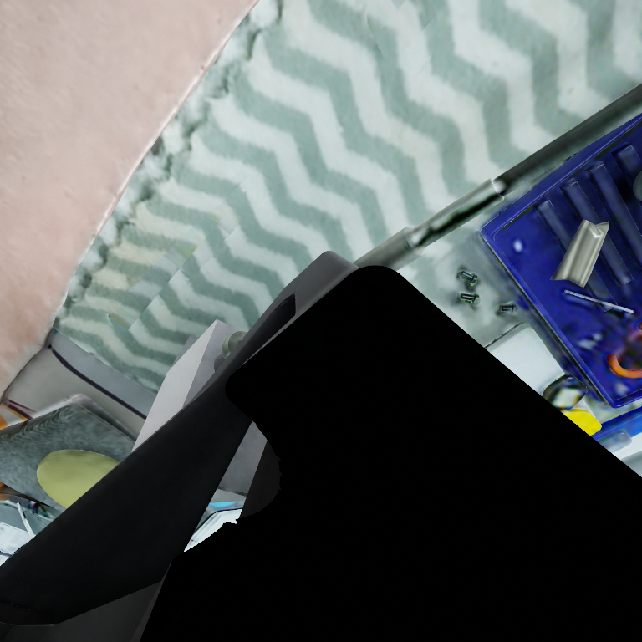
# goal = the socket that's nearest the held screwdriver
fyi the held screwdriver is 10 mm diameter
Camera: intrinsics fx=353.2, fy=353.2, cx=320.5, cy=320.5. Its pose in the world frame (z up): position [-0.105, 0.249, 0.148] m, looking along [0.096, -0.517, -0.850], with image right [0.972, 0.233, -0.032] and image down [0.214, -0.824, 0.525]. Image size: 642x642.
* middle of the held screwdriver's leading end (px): [237, 352]
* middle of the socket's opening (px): [233, 367]
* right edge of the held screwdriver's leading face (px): [252, 357]
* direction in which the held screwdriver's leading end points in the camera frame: [-0.66, 0.38, 0.65]
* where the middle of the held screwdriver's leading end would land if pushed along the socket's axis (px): [227, 360]

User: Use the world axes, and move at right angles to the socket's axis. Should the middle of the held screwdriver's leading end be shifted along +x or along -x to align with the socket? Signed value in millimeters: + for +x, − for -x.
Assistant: 2.0

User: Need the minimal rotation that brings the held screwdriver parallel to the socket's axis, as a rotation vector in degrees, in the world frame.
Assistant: [2, -3, 5]

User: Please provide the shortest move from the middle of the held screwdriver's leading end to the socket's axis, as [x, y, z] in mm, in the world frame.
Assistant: [2.0, -1.3, 0.8]

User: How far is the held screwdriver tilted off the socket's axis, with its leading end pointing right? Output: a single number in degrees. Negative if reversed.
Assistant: -5.9

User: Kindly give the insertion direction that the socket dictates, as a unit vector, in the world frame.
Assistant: [-0.41, -0.83, -0.38]

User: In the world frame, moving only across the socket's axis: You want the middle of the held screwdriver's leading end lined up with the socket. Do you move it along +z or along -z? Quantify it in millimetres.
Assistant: +z, 0.8 mm

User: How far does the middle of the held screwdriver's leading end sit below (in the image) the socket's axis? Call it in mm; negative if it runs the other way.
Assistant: -1.6
